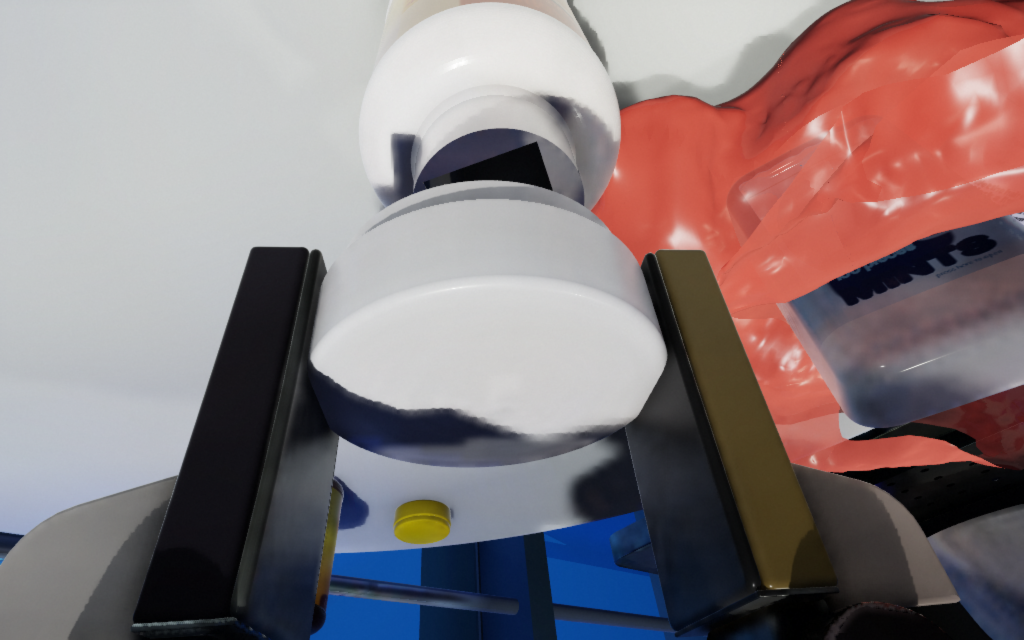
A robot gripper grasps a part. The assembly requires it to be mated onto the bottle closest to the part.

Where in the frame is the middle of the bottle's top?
(499, 210)
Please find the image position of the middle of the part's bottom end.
(483, 294)
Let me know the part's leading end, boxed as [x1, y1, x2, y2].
[338, 181, 621, 368]
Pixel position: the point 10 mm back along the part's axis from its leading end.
(488, 358)
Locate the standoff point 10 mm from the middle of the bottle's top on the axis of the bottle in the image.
(503, 243)
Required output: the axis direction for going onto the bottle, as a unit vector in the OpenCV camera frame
[-0.08, -0.71, 0.70]
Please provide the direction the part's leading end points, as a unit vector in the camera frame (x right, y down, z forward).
[-0.08, -0.79, 0.60]
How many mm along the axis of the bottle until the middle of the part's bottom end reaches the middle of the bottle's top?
32.5 mm
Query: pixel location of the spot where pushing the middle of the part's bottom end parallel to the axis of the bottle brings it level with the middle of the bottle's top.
(475, 166)
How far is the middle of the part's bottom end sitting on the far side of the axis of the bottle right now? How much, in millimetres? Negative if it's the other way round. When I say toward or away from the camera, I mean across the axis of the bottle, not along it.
-9.3
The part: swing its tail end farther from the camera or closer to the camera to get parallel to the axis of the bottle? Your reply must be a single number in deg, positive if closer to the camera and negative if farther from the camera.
+7
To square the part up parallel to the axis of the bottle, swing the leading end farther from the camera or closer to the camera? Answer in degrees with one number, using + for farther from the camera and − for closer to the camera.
+7
